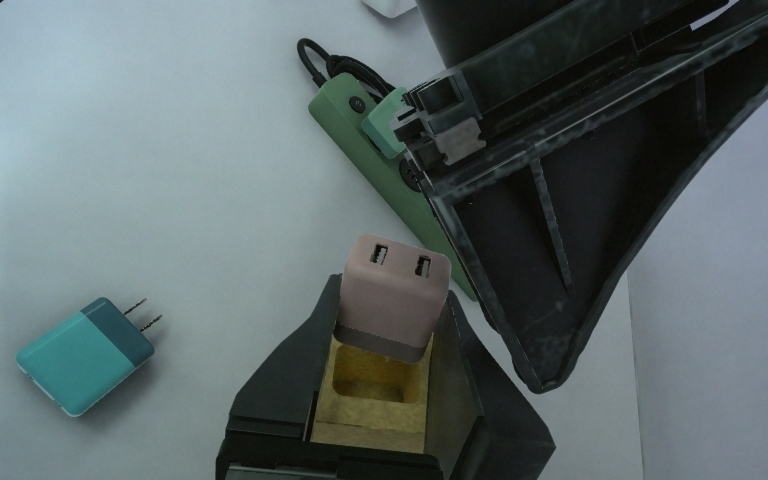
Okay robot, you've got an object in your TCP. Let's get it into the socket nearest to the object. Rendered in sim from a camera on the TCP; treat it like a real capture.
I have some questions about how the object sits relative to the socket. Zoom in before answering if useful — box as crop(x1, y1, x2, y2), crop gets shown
crop(270, 240, 510, 480)
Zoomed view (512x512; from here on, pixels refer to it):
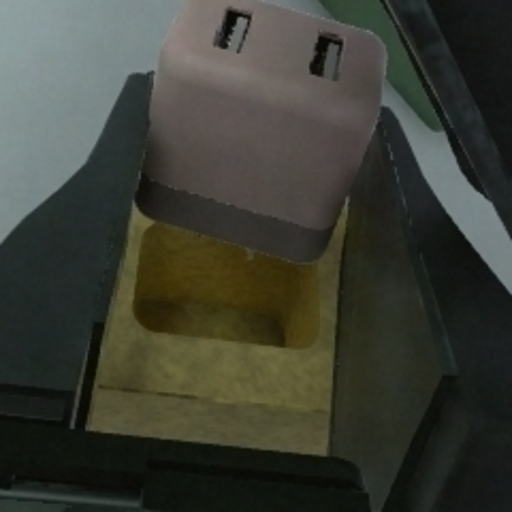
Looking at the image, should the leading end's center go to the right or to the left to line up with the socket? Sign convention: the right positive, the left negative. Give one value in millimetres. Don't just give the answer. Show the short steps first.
Leading end at [223, 244], socket at [228, 283]
Gap along the axis ≈ 19.8 mm
Pushed straight in, it lands at [208, 291]
Its miss has a component of 16.7 px to the left
Scale that way ≈ 4.18 px/mm
Offset = 16.7 / 4.18 = 4.0 mm
Answer: 4.0
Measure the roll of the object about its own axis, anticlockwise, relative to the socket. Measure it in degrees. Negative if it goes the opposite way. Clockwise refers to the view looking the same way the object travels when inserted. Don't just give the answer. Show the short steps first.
Across its leading end, its midline runs from [192, 235] to [253, 253]
Matched to the socket, that would run from [191, 240] to [254, 248]
So it's rolled about 11° clockwise
Answer: -11
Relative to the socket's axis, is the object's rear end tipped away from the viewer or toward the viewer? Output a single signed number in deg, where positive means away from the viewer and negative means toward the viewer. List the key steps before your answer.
Leading end at [223, 244]
50 mm back along its center line: [268, 85]
If it were straight, that would be at [270, 95]
The difference has a component of 8.9 px away from the viewer
At about 3.75 px/mm, that's 8.9 / 3.75 = 2.4 mm
Its rear end leans asin(2.4 / 50) = 3° that way, so its leading end points toward the viewer
Answer: 3
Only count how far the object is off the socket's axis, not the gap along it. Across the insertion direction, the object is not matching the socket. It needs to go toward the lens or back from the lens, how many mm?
Back from the lens, 4.1 mm.
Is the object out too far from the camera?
No
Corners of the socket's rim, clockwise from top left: [143, 218], [316, 242], [321, 352], [129, 329]
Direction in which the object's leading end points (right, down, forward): [-0.19, 0.77, 0.61]
